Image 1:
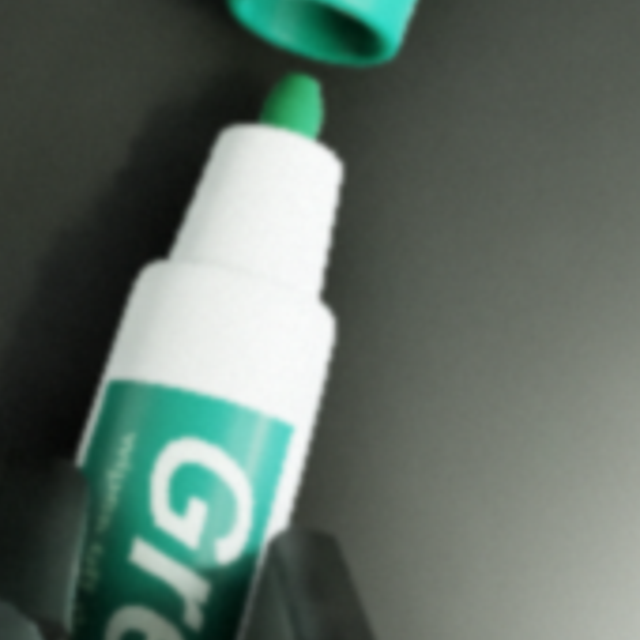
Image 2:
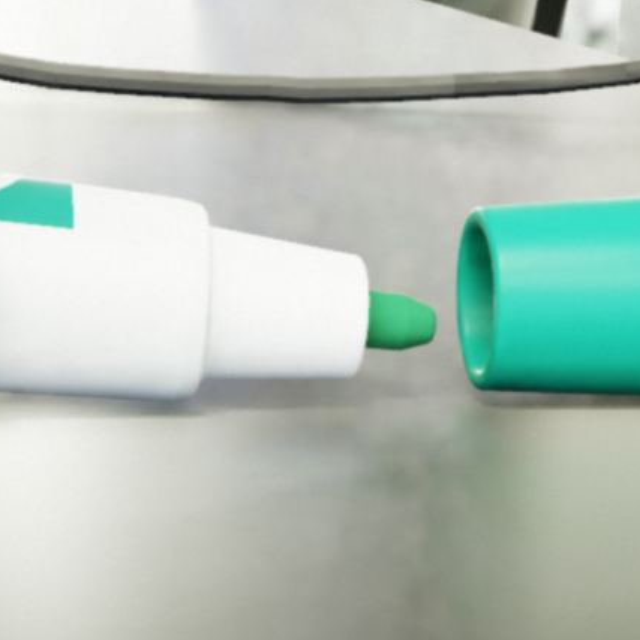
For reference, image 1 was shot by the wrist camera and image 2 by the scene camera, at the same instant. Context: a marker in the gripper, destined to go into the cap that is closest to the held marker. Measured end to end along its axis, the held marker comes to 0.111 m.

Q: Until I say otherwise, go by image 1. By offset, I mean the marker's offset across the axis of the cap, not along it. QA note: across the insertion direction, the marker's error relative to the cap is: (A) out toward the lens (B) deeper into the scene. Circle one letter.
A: B
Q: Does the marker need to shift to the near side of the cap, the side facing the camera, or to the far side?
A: near
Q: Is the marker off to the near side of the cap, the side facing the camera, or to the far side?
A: far
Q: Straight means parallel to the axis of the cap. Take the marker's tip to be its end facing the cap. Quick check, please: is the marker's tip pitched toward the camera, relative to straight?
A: No
